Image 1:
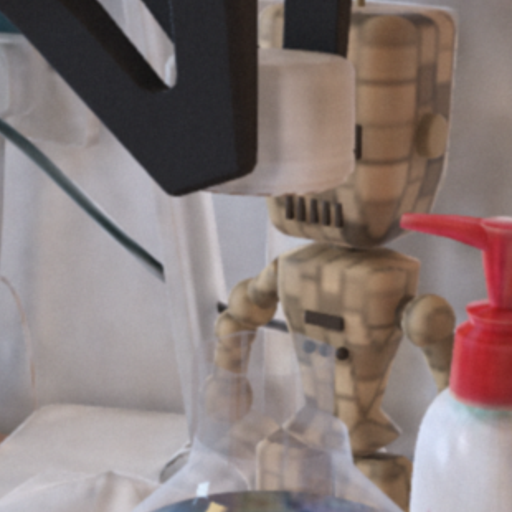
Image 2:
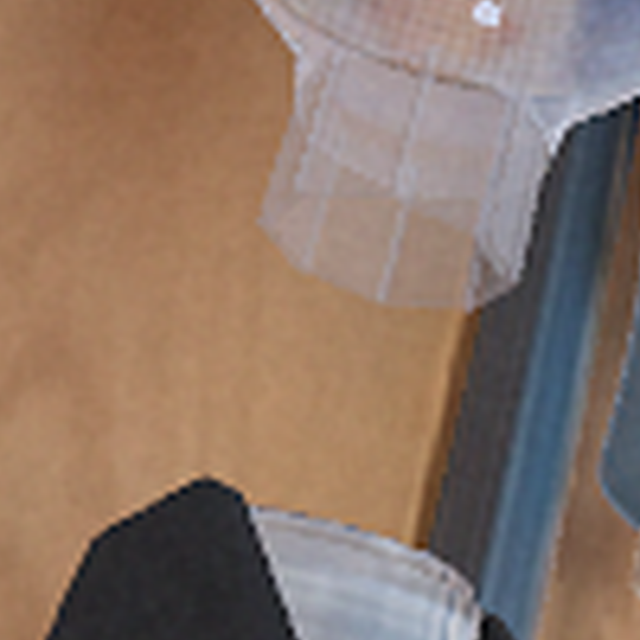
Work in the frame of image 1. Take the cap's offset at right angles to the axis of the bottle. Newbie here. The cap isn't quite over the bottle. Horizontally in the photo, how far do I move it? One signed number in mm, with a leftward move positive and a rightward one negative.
-1.6 mm
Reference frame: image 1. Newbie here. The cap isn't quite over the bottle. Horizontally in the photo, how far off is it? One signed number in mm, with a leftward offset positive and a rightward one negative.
+1.6 mm
